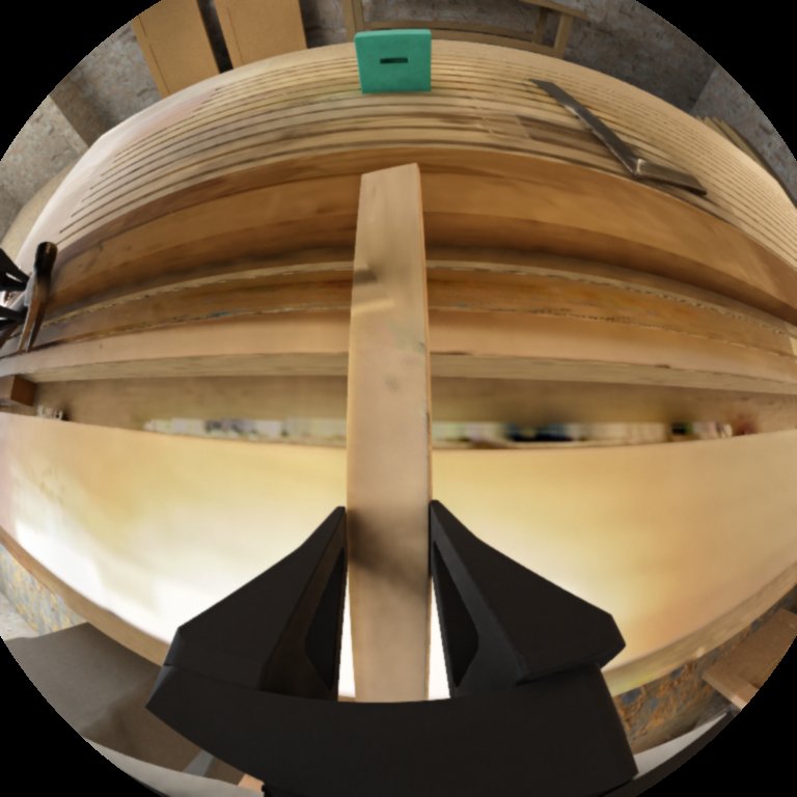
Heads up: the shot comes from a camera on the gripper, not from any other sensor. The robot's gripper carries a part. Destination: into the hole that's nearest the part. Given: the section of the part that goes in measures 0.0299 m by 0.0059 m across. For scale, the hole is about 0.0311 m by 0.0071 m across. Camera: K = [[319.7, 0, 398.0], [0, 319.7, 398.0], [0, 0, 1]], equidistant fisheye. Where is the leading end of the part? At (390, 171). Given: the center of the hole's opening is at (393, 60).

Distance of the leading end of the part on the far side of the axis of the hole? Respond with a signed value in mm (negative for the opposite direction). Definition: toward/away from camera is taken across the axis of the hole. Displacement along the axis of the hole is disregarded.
-9.6
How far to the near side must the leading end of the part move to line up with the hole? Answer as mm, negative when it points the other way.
-9.6
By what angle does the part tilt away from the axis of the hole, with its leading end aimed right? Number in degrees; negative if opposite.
-0.8
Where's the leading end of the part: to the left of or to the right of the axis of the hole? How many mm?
1.9 mm right
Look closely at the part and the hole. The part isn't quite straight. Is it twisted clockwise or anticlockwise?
anticlockwise
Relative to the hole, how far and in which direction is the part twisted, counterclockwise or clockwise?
It's twisted 14.5° counterclockwise.
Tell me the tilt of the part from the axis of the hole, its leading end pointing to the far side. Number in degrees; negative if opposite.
-2.9
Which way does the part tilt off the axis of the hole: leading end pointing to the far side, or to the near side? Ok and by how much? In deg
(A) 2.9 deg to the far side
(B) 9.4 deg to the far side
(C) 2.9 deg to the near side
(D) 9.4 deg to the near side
C
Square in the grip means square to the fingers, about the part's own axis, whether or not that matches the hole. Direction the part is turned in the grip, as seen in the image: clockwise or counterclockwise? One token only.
counterclockwise
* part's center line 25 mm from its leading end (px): (389, 202)
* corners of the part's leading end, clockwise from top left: (361, 174), (416, 161), (419, 169), (365, 181)
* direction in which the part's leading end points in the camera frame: [-0.01, -0.98, 0.19]
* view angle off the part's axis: 38.5 deg
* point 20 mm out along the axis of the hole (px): (393, 64)
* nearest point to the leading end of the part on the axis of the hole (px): (386, 184)
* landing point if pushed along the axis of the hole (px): (396, 53)
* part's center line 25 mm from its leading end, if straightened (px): (389, 200)
